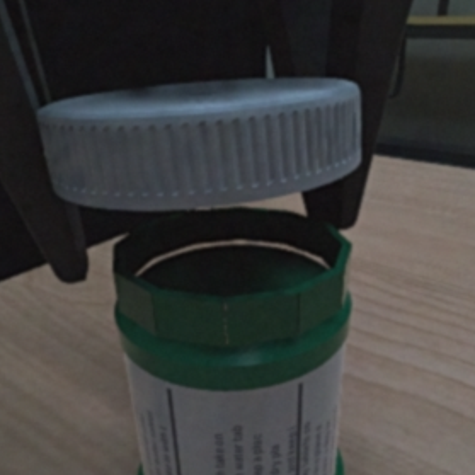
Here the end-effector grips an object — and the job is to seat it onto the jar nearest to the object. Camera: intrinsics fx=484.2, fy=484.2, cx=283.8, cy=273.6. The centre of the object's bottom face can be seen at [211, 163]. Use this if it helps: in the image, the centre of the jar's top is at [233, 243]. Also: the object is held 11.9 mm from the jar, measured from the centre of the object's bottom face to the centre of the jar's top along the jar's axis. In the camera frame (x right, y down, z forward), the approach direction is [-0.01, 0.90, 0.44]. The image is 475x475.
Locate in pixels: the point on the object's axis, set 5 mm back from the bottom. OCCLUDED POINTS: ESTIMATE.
[207, 126]
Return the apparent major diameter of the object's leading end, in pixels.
308
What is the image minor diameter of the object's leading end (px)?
69
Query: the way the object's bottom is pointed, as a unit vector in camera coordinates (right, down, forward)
[0.06, 0.90, 0.43]
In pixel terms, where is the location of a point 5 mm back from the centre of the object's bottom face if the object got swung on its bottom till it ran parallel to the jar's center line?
[209, 126]
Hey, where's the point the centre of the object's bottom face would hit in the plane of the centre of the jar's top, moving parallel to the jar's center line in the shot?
[216, 242]
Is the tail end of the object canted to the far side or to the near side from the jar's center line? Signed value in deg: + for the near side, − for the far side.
-1
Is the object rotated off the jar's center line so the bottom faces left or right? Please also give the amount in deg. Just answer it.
4° right
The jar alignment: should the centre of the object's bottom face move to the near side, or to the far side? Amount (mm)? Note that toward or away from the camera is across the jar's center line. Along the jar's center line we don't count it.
1 mm to the near side
